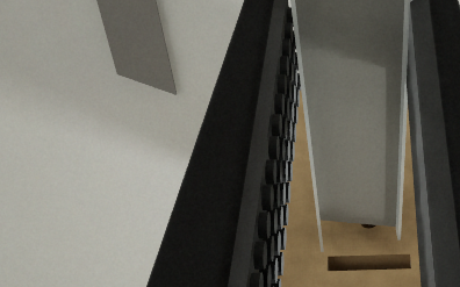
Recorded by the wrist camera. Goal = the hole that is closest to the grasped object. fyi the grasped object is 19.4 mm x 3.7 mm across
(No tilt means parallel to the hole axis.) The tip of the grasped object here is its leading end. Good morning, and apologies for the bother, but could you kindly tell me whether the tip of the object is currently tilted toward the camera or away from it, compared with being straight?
Away

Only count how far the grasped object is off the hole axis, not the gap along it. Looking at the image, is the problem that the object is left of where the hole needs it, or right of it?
It's left of it.

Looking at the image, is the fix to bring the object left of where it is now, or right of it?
The fix is to bring it right.

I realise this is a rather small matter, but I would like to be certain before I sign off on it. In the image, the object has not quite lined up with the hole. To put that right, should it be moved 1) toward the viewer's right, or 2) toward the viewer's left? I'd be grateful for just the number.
1

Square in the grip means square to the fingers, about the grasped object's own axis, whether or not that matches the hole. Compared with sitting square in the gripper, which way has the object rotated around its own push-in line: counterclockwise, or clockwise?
It has rotated counterclockwise, by 8 degrees.

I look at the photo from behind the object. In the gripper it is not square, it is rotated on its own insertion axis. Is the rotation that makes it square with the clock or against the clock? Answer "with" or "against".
with

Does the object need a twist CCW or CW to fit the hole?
It needs an 8° twist CW.

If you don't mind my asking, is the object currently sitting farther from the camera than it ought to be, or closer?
farther

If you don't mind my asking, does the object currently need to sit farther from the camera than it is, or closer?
closer

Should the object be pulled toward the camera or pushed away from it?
pulled
